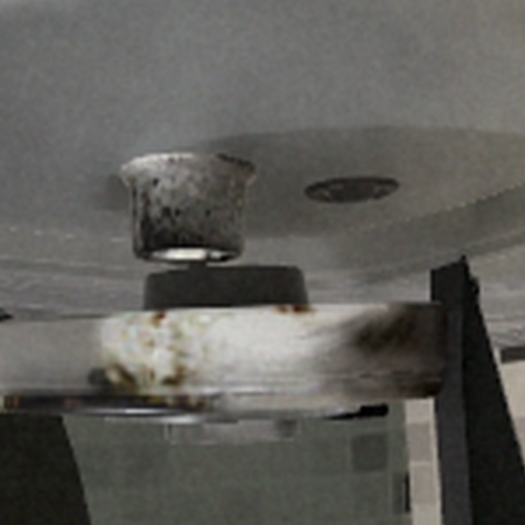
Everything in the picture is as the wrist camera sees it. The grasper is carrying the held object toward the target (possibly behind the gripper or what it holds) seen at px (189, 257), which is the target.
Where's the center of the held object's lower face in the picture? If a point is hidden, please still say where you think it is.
(224, 276)
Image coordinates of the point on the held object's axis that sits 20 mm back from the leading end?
(229, 418)
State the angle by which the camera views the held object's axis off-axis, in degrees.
83 degrees
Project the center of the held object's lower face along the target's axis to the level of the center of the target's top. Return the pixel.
(223, 260)
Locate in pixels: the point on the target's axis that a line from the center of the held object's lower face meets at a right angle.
(189, 273)
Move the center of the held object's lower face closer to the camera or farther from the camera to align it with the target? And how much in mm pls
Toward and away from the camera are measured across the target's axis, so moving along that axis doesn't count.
Hard to tell from this view: somewhere between 12 mm closer and 0 mm. I'd look again from closer, or from another side.
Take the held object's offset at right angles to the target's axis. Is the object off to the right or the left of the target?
It's off to the right.
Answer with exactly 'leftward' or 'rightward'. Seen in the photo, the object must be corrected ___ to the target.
leftward
